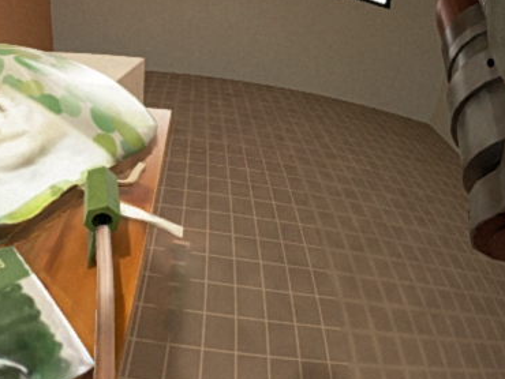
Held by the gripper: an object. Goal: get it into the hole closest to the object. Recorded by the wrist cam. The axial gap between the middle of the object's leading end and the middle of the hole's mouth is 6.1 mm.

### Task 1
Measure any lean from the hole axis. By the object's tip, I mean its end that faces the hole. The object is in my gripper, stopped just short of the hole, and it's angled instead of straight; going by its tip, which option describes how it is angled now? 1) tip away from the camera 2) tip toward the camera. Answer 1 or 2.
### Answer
1
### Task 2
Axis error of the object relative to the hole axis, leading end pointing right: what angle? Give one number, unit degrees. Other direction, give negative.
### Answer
0.4
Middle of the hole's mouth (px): (102, 221)
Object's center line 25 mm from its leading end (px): (103, 252)
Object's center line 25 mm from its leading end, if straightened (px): (104, 256)
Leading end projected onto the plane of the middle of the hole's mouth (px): (102, 224)
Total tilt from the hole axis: 6.4 degrees
